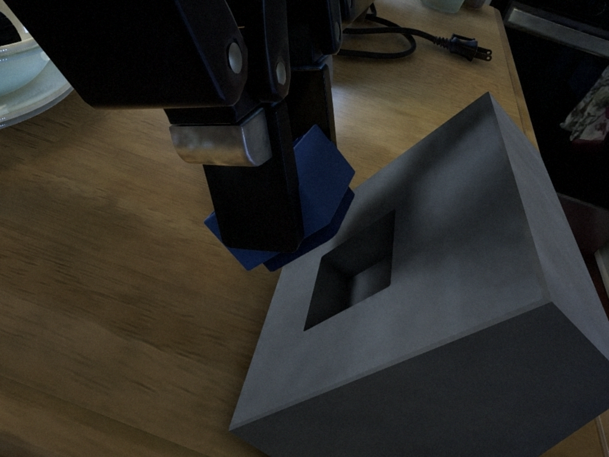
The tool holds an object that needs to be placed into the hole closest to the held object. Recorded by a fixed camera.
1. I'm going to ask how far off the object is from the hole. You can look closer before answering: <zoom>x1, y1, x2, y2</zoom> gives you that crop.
<zoom>230, 140, 460, 370</zoom>
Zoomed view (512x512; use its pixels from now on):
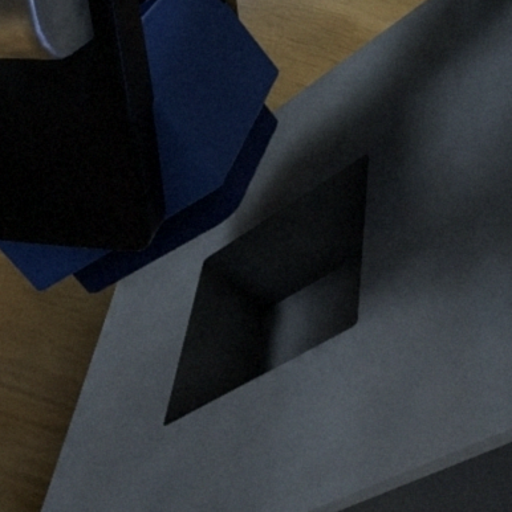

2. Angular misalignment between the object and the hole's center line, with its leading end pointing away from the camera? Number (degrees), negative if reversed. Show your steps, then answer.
If it were straight, the object would be seen about 70° from end-on
It's seen about 75° from end-on
Its tail end leans 75 - 70 = 5° away from the camera, so its leading end points towards the camera
So: -5

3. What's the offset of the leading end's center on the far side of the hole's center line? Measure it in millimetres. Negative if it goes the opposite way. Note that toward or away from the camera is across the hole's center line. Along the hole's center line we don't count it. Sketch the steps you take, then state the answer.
Leading end at [186, 206], hole at [268, 286]
Gap along the axis ≈ 14.6 mm
Pushed straight in, it lands at [261, 270]
Its miss has a component of 15.6 px away from the camera
Scale that way ≈ 3.26 px/mm
Offset = 15.6 / 3.26 = 4.8 mm
So: +4.8

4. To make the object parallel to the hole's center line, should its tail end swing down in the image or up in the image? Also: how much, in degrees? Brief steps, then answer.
Leading end at [186, 206]
10 mm back along its center line: [138, 149]
If it were straight, that would be at [131, 159]
The difference has a component of 12.0 px up in the image
At about 7.65 px/mm, that's 12.0 / 7.65 = 1.6 mm
Its tail end leans asin(1.6 / 10) = 9° that way, so its leading end points down in the image
So: 9° down

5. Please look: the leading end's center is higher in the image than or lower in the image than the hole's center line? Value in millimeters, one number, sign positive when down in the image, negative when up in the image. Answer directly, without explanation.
-1.1

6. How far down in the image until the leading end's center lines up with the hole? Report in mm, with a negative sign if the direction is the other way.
+1.1

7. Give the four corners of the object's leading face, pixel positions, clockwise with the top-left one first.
[147, 198], [284, 114], [236, 216], [82, 302]

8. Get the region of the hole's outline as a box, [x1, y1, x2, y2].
[162, 152, 369, 427]

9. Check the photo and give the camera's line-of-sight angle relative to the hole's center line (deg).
63

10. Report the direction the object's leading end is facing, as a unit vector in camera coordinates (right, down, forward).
[0.63, 0.74, 0.23]

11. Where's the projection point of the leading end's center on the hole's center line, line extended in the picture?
[190, 220]
